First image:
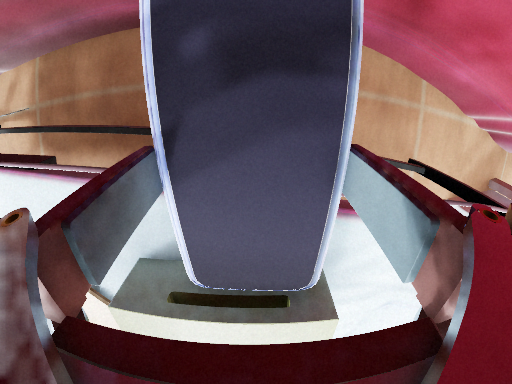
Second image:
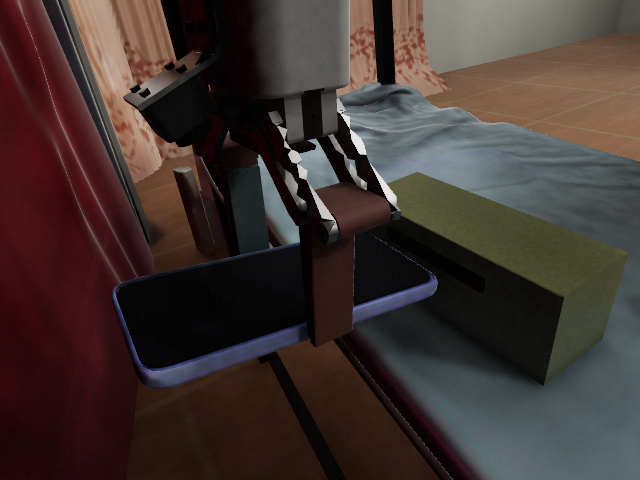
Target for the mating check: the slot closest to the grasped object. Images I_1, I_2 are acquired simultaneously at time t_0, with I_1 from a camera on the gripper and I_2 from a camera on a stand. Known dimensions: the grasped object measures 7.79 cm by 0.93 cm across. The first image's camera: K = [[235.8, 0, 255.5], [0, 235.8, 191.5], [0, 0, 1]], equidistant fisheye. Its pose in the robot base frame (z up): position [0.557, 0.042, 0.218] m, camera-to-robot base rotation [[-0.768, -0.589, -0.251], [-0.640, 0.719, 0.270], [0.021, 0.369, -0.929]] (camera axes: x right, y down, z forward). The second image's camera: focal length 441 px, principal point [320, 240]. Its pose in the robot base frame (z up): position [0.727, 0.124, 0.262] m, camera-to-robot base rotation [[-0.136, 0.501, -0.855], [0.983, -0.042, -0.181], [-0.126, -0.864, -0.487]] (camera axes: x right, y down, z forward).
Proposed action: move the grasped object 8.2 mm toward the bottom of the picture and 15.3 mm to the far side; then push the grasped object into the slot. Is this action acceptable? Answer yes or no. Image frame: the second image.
No. That move goes the wrong way. Tilt the grasped object's tail end 8.3° toward the bottom of the picture and 6.6° to the far side, pivoting on its leading end. Shift the grasped object 8.2 mm toward the bottom of the picture and 15.3 mm to the near side. Then slide it straight in.
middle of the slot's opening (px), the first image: [226, 301]
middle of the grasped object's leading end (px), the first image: [253, 286]
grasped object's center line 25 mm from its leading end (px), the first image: [252, 260]
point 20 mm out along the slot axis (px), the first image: [223, 278]
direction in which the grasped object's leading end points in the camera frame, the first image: [0.00, 0.85, 0.53]
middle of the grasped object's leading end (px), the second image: [399, 256]
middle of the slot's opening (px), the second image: [430, 256]
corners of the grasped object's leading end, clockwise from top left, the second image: [368, 230], [438, 275], [436, 288], [366, 241]
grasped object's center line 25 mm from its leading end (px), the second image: [367, 265]
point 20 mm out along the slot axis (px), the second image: [405, 269]
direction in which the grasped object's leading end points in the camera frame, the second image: [0.85, -0.19, 0.50]
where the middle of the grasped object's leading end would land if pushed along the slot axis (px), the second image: [411, 251]
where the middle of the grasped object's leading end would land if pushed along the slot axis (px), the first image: [253, 296]

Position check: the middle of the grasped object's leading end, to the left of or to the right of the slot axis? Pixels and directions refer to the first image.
right
